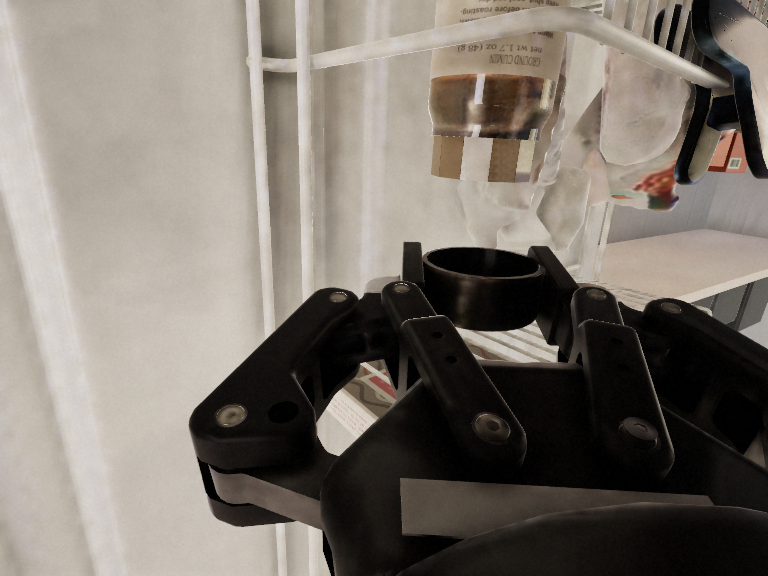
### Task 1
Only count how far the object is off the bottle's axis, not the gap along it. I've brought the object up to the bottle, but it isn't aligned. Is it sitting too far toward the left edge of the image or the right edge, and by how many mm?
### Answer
The right edge, 5 mm
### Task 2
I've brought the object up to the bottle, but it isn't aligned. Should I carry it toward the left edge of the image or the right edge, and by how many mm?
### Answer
The left edge, 5 mm
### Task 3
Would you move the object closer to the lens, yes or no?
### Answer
No
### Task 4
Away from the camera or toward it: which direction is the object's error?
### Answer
Toward the camera.
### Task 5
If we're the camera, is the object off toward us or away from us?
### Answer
toward us
